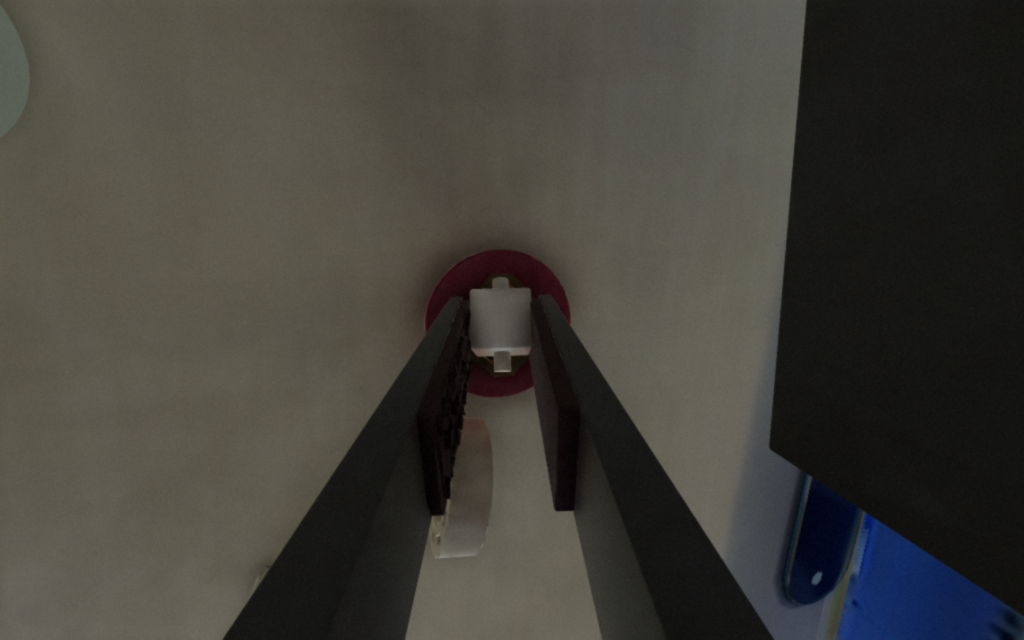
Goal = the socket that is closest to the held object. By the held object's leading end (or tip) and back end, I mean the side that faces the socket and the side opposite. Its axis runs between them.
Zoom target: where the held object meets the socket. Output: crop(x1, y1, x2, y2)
crop(440, 230, 610, 400)
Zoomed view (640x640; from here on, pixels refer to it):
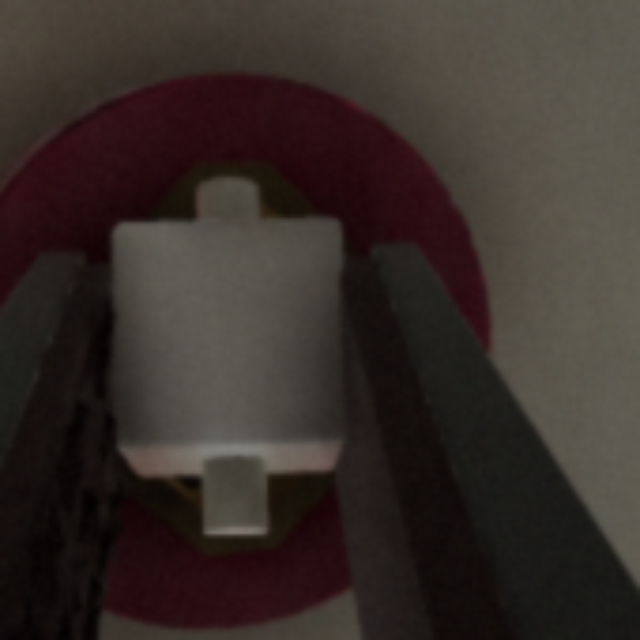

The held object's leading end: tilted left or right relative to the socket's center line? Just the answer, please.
right

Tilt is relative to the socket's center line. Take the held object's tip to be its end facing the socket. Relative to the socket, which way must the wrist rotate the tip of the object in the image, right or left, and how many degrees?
Left, 14 degrees

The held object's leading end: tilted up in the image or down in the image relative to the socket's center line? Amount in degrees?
24° down

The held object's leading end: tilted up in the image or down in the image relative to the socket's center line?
down

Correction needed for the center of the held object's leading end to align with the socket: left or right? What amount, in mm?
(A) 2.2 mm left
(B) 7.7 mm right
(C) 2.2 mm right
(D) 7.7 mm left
C

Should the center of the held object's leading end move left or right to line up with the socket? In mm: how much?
2.2 mm right
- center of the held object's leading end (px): [233, 377]
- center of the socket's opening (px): [237, 362]
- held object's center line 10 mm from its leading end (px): [231, 350]
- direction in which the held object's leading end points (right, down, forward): [-0.01, 0.24, 0.97]
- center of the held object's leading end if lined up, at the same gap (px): [258, 376]
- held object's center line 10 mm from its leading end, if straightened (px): [266, 401]
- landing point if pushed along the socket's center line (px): [213, 362]
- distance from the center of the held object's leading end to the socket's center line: 2.2 mm
